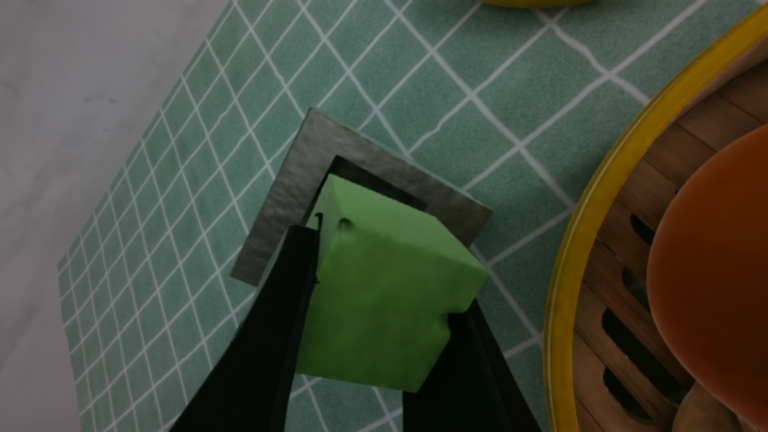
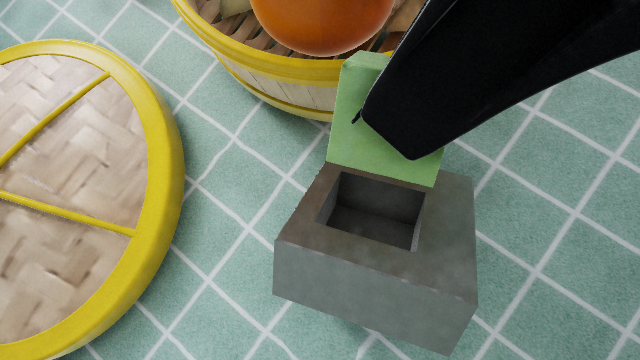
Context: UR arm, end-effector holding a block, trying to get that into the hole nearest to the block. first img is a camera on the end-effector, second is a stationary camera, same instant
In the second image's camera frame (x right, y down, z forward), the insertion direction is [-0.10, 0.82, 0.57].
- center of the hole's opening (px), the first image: [359, 225]
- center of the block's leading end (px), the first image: [360, 248]
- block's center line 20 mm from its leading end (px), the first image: [376, 288]
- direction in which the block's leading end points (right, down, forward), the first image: [-0.24, -0.37, 0.90]
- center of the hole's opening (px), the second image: [374, 206]
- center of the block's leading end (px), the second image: [382, 156]
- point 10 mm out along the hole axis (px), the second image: [379, 185]
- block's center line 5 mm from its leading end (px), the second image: [386, 143]
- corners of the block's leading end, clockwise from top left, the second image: [344, 131], [430, 150], [433, 188], [324, 163]
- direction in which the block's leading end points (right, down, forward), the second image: [-0.14, 0.88, 0.45]
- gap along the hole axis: 23.6 mm
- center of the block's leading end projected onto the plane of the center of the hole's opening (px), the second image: [370, 207]
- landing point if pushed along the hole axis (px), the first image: [357, 221]
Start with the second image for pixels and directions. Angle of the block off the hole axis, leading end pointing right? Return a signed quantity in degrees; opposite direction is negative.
0
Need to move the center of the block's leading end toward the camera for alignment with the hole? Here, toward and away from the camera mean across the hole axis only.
no
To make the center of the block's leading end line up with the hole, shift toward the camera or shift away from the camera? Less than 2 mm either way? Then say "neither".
neither
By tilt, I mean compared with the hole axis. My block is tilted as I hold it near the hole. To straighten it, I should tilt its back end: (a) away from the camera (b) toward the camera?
b
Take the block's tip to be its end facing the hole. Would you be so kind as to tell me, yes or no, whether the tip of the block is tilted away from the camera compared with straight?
No
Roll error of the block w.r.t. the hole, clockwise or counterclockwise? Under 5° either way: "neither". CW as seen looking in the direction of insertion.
neither
